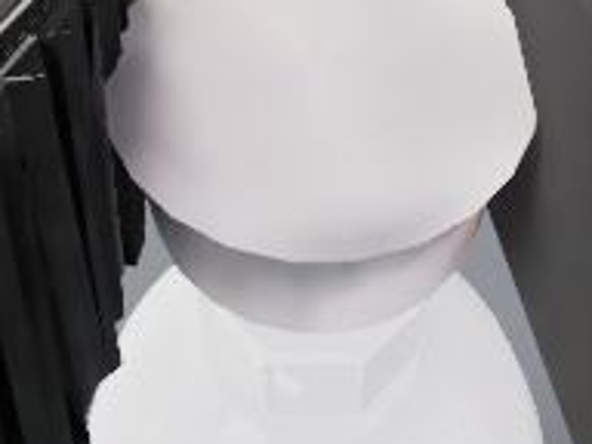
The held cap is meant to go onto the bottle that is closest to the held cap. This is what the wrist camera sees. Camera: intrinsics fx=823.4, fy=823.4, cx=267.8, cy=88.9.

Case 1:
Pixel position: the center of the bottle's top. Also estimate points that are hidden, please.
[310, 257]
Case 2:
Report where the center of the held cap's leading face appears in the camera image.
[315, 175]
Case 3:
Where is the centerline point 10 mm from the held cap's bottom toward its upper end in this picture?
[316, 113]
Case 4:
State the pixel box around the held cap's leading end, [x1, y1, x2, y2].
[150, 51, 482, 334]
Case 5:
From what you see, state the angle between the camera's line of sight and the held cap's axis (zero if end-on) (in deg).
32
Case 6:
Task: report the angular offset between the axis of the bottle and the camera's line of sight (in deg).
31
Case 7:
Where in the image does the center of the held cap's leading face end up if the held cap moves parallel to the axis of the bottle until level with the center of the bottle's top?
[315, 260]
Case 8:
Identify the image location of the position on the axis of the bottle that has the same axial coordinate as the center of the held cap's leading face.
[310, 172]
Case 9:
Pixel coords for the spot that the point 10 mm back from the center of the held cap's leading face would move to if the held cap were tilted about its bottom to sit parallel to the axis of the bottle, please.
[315, 106]
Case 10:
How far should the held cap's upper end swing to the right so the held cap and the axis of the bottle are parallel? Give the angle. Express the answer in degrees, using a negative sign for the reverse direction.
-1
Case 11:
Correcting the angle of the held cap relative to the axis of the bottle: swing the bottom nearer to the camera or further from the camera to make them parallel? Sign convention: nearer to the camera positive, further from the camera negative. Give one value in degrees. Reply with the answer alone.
4
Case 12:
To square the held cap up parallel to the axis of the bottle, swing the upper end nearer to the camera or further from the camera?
Further
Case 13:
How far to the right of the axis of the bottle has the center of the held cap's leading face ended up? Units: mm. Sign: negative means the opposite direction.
0.5
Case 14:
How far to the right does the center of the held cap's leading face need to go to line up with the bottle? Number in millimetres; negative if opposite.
-0.5
